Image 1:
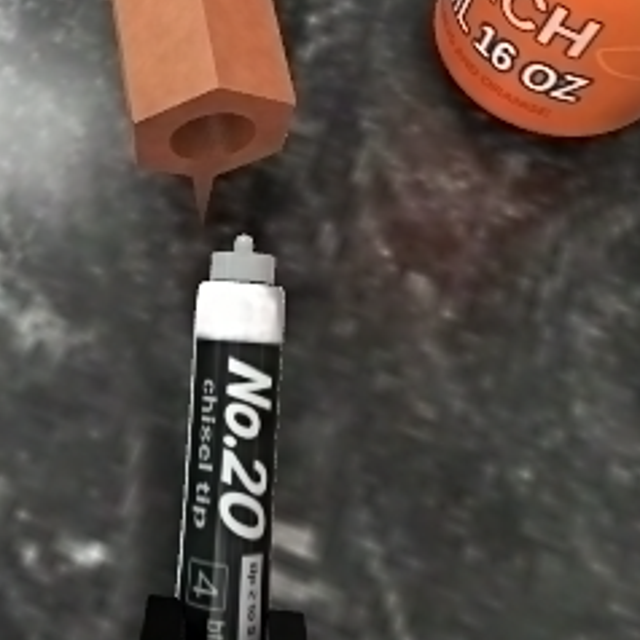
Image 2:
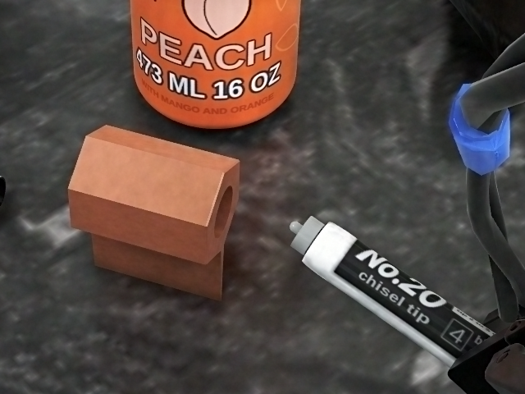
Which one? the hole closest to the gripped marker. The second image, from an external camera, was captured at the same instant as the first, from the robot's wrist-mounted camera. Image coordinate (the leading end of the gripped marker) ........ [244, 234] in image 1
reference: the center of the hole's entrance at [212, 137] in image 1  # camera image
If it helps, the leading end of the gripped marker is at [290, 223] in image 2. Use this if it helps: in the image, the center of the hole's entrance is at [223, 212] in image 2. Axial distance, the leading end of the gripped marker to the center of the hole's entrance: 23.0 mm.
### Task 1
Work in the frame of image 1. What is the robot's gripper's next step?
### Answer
Tilt the gripped marker's back end 14.1 degrees right and 14.8 degrees towards the camera, pivoting on its leading end. Move the gripped marker 3 mm left. Then slide it straight in.
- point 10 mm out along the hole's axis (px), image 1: [220, 179]
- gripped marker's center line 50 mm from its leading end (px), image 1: [229, 489]
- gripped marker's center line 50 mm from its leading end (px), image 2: [413, 309]
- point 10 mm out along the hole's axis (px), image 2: [251, 219]
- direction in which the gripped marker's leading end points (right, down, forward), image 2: [-0.82, -0.57, 0.11]
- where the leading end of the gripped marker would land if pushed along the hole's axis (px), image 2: [226, 206]
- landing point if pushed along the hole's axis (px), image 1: [225, 135]

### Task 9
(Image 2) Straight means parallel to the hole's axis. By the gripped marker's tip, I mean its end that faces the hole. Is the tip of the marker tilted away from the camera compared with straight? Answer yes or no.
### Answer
no

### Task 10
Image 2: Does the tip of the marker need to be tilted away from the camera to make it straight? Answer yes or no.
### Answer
yes
